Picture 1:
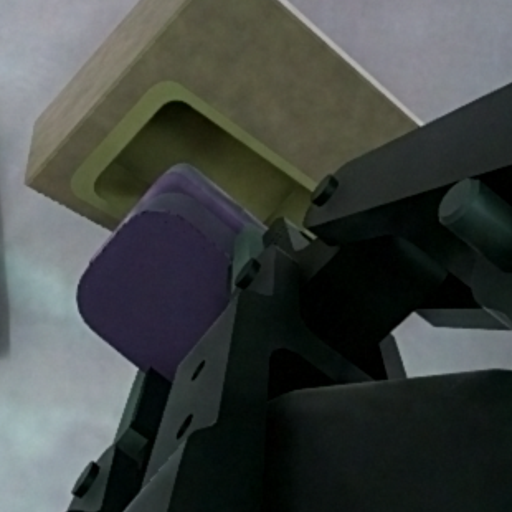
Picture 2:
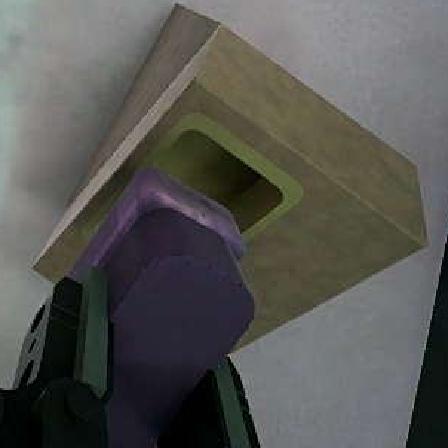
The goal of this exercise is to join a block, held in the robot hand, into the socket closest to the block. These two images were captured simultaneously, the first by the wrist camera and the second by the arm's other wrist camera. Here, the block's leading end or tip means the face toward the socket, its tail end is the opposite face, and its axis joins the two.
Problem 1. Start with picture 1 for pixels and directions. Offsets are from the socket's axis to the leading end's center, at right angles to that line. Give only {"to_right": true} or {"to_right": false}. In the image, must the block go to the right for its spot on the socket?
{"to_right": true}

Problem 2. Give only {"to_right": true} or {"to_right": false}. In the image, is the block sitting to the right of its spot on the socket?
{"to_right": false}

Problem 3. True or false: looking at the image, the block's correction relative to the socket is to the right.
True

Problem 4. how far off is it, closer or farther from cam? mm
farther, 7.2 mm

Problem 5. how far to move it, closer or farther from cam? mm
closer, 7.2 mm

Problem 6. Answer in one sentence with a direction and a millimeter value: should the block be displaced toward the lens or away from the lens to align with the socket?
It should be displaced 7.2 mm toward the lens.

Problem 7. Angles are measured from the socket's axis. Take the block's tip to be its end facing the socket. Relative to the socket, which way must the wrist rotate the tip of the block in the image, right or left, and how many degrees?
Left, 7 degrees

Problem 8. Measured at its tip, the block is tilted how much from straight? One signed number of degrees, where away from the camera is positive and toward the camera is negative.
+28°

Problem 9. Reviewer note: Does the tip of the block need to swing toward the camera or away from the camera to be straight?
The tip needs to swing 28° toward the camera.

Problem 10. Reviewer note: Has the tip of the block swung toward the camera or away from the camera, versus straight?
The tip has swung 28° away from the camera.
